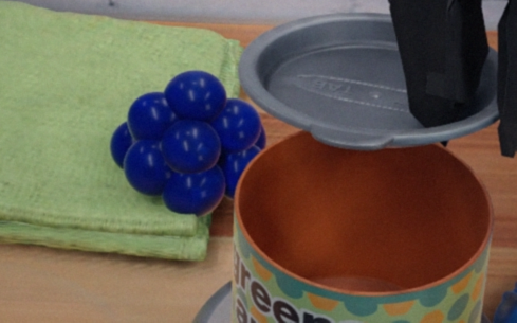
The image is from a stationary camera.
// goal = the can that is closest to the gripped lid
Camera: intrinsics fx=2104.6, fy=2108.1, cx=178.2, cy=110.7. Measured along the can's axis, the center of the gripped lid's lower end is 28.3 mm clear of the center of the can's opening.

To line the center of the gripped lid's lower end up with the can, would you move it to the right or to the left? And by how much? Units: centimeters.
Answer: left, 0.01 cm
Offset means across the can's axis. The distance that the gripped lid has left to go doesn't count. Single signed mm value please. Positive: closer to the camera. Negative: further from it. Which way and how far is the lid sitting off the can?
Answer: -6.9
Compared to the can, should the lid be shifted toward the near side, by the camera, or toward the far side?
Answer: Toward the near side, 6.9 mm.
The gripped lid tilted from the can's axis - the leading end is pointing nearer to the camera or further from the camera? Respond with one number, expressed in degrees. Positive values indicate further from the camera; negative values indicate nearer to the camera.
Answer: -11
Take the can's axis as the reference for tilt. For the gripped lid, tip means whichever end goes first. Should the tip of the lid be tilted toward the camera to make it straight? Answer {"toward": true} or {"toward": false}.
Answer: {"toward": false}
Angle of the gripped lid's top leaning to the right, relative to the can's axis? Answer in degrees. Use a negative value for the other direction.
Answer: -1
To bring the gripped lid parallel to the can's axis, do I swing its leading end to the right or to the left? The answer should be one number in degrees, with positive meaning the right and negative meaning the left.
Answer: -1
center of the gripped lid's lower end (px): (375, 96)
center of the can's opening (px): (363, 205)
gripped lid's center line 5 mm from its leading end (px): (376, 78)
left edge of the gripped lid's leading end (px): (262, 87)
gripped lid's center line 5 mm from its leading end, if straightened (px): (377, 80)
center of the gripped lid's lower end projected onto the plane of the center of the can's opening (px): (365, 186)
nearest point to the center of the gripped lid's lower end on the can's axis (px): (373, 115)
